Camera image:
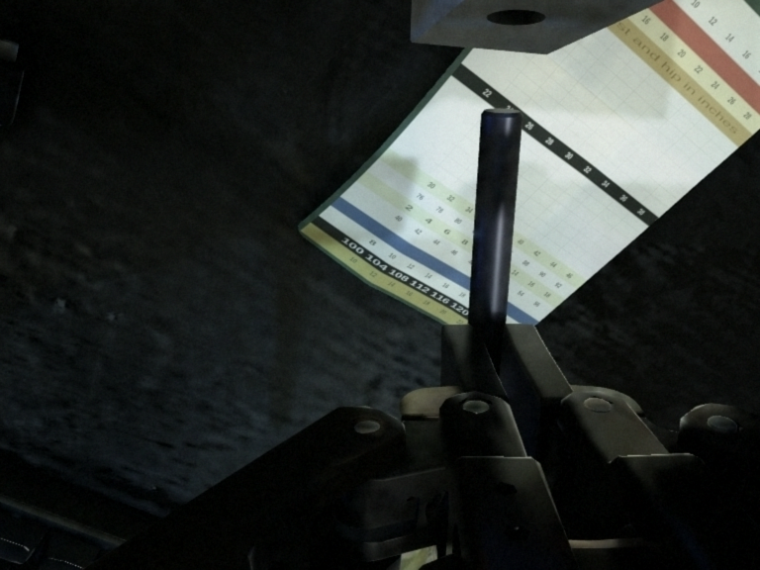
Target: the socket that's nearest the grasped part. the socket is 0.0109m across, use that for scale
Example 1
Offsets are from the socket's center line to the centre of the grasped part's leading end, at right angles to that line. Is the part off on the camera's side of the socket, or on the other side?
the other side

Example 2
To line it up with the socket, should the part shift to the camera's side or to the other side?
the camera's side

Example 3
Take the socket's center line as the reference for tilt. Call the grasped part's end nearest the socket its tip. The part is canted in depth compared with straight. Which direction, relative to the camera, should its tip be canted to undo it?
Away from the camera

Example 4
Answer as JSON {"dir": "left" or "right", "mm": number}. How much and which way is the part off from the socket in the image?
{"dir": "left", "mm": 1.7}
